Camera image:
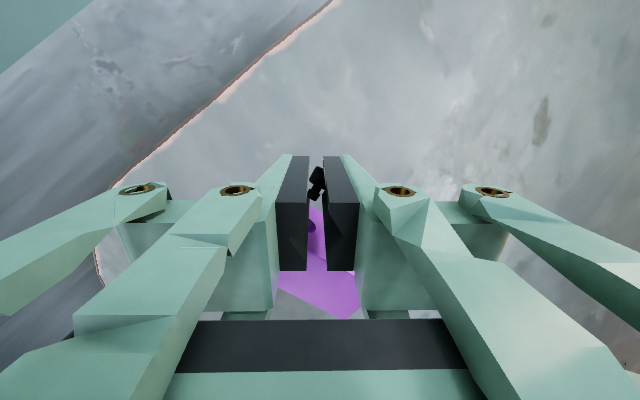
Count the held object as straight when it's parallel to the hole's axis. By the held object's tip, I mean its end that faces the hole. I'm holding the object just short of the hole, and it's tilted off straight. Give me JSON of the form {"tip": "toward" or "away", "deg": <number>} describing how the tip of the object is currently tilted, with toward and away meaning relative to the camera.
{"tip": "toward", "deg": 23.0}

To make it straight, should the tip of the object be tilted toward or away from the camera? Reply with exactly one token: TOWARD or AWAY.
AWAY

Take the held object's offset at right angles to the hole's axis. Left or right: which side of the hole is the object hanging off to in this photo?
left

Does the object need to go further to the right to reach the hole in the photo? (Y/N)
Y

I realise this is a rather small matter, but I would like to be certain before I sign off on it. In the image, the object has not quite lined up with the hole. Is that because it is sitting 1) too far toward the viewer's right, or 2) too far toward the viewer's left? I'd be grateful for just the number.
2
